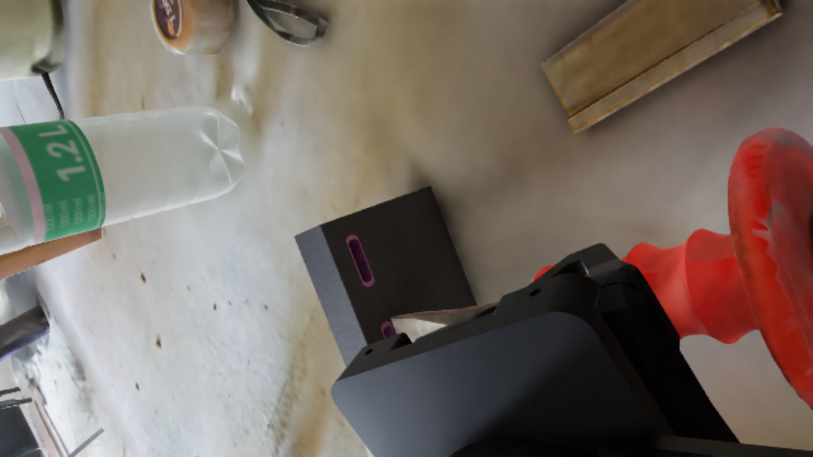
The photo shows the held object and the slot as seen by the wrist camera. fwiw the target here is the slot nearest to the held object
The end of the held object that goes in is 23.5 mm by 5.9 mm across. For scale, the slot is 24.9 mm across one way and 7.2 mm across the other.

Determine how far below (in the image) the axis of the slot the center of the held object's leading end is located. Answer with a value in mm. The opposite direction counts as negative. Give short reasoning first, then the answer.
Leading end at (398, 337), slot at (394, 347)
Gap along the axis ≈ 4.9 mm
Pushed straight in, it lands at (393, 338)
Its miss has a component of 9.4 px toward the top of the picture
Scale that way ≈ 1.86 px/mm
Offset = 9.4 / 1.86 = 5.1 mm
Answer: -5.1
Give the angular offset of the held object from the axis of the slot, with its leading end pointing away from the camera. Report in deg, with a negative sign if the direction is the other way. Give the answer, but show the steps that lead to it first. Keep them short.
If it were straight, the held object would be seen about 42° from end-on
It's seen about 35° from end-on
Its tail end leans 42 - 35 = 7° nearer to the camera, so its leading end points further from the camera
Answer: +7
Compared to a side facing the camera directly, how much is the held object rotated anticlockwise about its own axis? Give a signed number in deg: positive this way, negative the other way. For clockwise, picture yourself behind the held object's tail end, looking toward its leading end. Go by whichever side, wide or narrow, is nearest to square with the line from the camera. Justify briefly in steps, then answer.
Across its leading end, its midline runs from (390, 317) to (406, 356)
Square to the camera, that would run from (395, 316) to (401, 358)
So it's rolled about 17° anticlockwise
Answer: +17
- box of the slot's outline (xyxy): [383, 325, 405, 369]
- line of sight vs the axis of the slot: 41°
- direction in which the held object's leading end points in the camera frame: [-0.58, 0.25, 0.78]
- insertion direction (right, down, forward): [-0.67, 0.24, 0.70]
